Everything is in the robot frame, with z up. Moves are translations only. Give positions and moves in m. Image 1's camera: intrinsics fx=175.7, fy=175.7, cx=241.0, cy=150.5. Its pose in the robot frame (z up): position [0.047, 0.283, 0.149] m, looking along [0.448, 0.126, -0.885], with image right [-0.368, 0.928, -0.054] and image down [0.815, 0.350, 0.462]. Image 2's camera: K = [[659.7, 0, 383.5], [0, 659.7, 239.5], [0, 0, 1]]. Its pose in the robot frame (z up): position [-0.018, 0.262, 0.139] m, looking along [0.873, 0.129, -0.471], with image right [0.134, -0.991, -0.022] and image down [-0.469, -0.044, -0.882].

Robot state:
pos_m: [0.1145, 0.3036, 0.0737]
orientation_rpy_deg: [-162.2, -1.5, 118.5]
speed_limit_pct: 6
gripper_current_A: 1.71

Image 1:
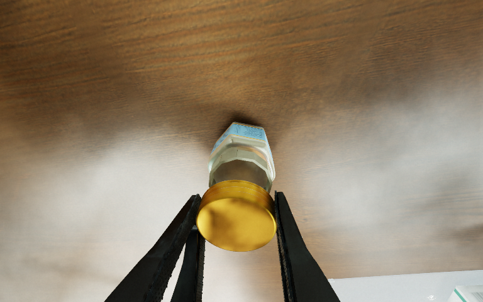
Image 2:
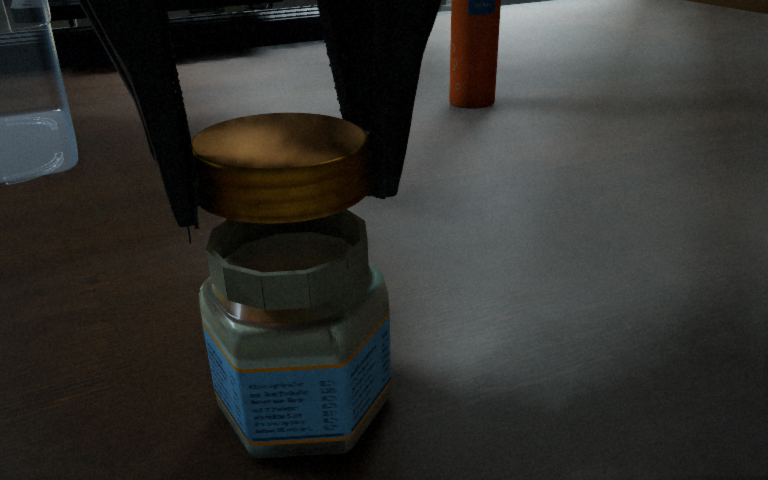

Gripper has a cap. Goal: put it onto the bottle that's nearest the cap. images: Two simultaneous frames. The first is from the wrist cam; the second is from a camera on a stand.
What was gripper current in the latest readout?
1.71 A
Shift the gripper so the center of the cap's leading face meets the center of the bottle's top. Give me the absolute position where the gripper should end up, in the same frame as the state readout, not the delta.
[0.1034, 0.3001, 0.0668]
